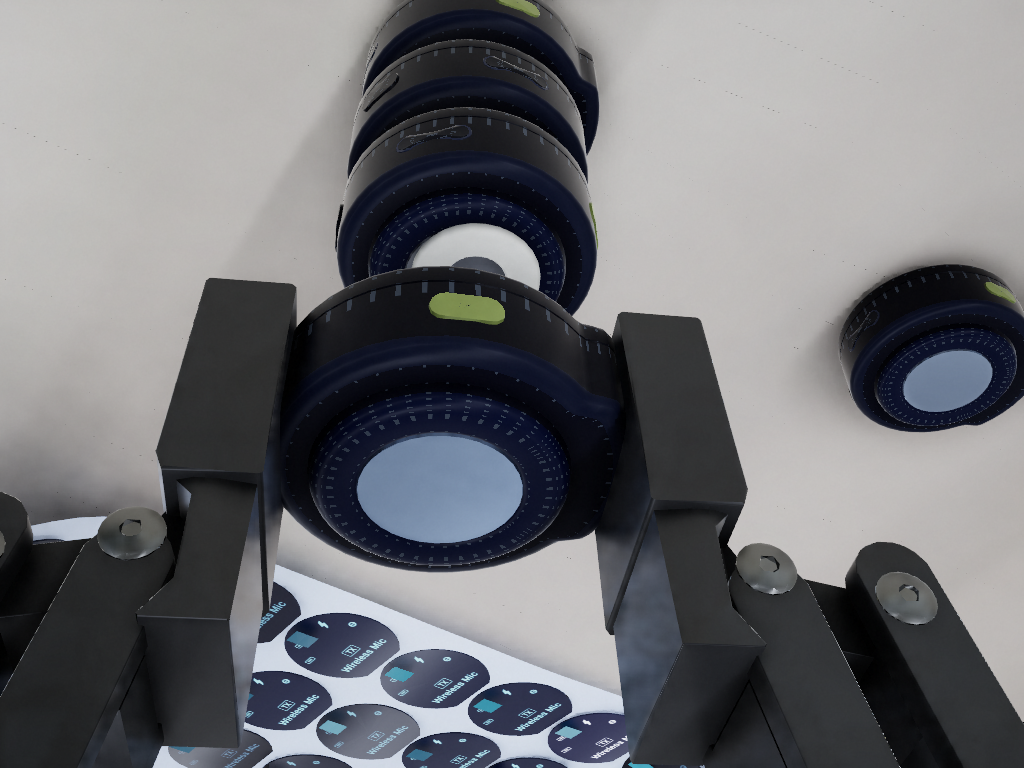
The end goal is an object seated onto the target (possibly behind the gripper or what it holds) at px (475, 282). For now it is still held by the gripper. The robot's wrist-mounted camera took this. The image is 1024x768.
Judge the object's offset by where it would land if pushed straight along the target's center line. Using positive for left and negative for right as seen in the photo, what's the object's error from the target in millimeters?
+2.3 mm
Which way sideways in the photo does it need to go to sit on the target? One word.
right
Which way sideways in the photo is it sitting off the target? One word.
left
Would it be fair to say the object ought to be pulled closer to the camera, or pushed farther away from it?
pushed
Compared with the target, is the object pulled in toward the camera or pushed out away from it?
Pulled in
